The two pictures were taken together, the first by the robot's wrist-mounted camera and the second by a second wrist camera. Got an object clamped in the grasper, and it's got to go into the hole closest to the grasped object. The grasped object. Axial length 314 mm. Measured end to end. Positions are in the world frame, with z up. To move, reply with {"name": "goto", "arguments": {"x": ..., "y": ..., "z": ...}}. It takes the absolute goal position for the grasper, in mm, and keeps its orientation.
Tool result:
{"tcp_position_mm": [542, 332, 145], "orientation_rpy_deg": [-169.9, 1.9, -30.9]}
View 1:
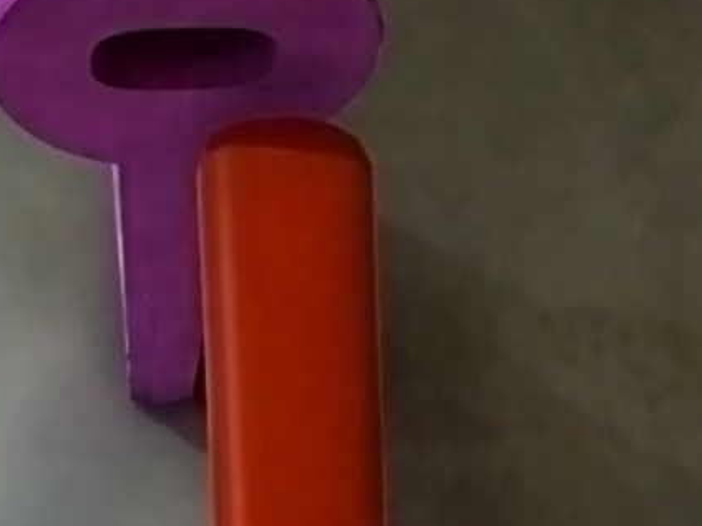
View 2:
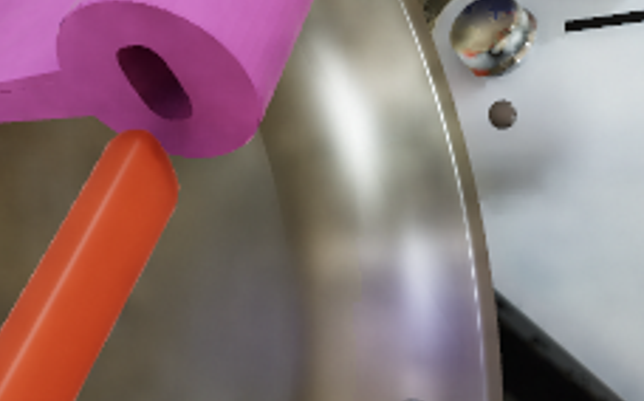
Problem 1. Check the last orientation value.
[-169.9, 1.9, -30.9]
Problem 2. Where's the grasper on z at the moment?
145
